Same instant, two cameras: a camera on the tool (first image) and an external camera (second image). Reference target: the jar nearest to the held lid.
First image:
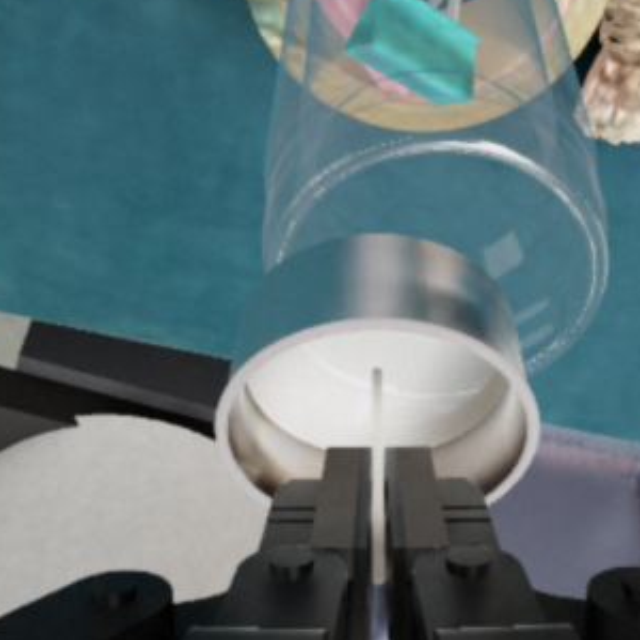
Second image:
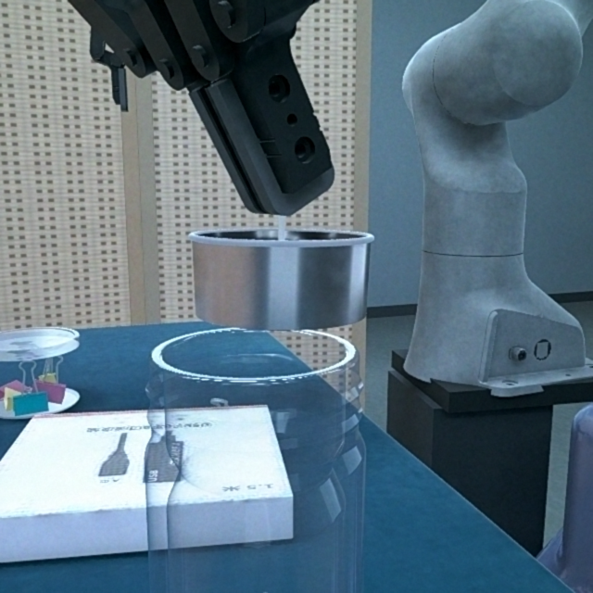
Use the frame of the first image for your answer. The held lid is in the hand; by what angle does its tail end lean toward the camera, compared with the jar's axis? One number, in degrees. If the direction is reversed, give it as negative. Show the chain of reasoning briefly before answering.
Leading end at [376, 342]
30 mm back along its center line: [378, 482]
If it were straight, that would be at [376, 479]
The difference has a component of 2.5 px away from the camera
At about 4.27 px/mm, that's 2.5 / 4.27 = 0.6 mm
Its tail end leans asin(0.6 / 30) = 1° that way, so its leading end points toward the camera
=> -1
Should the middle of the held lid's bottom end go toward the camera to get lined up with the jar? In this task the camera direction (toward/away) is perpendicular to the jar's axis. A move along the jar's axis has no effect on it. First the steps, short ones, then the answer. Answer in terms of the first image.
The first image: leading end at [376, 342], jar at [436, 284]
The second image: leading end at [281, 312], jar at [255, 349]
Let g be the gap along the axis, d the offset away from the first image's camera, and s the offset to the right in the first image
s ≈ -10.7 mm
In the first image it looks 9.2 mm out along the axis: 0.64 g + 0.77 d + 0.03 s = 9.2
In the second image it looks 10.1 mm out along the axis: 0.97 g + 0.14 d + 0.22 s = 10.1
Solving: g = 12.6 mm, d = 1.9 mm
=> yes
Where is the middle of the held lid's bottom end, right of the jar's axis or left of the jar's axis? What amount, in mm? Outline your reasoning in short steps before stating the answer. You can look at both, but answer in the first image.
Leading end at [376, 342], jar at [436, 284]
Gap along the axis ≈ 12.6 mm
Pushed straight in, it lands at [377, 294]
Its miss has a component of 59.5 px left
Scale that way ≈ 5.57 px/mm
Offset = 59.5 / 5.57 = 10.7 mm
=> 10.7 mm left
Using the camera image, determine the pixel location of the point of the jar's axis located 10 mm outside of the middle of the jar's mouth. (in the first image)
[438, 322]
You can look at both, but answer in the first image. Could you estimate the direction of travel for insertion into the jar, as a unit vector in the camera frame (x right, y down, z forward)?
[0.00, -0.68, 0.73]
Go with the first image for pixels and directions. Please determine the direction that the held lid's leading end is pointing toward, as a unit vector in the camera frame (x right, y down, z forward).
[-0.01, -0.70, 0.72]
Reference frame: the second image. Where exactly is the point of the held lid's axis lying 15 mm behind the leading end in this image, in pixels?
[281, 259]
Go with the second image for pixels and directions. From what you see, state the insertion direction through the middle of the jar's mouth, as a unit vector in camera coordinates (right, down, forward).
[0.00, 0.98, 0.18]
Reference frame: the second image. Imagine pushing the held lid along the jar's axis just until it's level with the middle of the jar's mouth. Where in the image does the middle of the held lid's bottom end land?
[281, 356]
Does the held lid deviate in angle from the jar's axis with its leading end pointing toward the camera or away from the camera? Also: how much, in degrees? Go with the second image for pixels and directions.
1° toward
